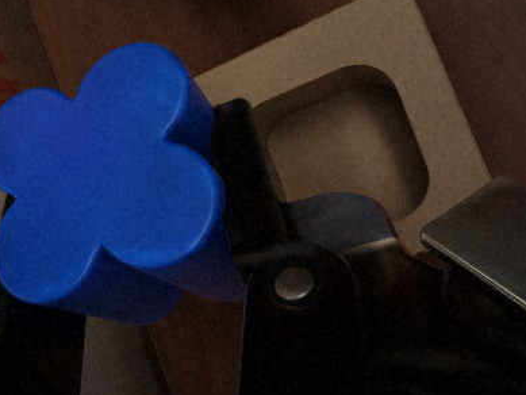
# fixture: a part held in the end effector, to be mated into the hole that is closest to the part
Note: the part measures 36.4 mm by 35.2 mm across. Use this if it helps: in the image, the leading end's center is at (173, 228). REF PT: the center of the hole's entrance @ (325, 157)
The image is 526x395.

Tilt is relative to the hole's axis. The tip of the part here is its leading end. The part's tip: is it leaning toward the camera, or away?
away
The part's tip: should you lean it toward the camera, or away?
toward
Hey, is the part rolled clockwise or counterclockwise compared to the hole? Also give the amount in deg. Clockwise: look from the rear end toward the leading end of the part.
Counterclockwise, 1 degree
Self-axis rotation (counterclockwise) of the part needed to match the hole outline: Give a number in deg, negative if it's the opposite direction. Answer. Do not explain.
-1
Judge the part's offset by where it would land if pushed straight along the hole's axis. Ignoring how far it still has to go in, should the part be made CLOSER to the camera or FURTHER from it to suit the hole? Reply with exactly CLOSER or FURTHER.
CLOSER
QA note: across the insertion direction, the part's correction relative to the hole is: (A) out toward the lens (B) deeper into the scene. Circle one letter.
A
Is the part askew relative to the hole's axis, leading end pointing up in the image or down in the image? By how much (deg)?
Down, 14 degrees
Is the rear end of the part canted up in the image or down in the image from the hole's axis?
Up
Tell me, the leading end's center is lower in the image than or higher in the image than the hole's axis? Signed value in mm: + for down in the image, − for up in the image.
19.0
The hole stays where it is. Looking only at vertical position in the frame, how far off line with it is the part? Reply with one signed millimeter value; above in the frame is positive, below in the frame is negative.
-19.0 mm
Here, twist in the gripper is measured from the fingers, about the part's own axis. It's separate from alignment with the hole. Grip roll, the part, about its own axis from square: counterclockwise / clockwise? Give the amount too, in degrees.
0 degrees
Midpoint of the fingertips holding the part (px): (141, 180)
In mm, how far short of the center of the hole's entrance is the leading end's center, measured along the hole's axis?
Unclear when looking along the axis: about 29 to 45 mm. A side view would settle it.
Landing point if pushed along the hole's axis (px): (235, 225)
